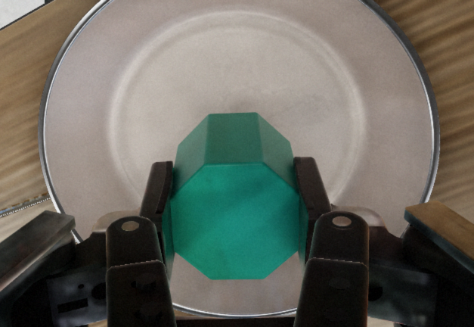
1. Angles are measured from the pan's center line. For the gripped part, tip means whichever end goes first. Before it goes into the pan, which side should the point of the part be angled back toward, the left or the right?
It should be angled back toward the right.
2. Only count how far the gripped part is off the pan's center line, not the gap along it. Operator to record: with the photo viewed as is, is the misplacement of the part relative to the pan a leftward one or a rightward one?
Rightward
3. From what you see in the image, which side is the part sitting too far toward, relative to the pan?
The right
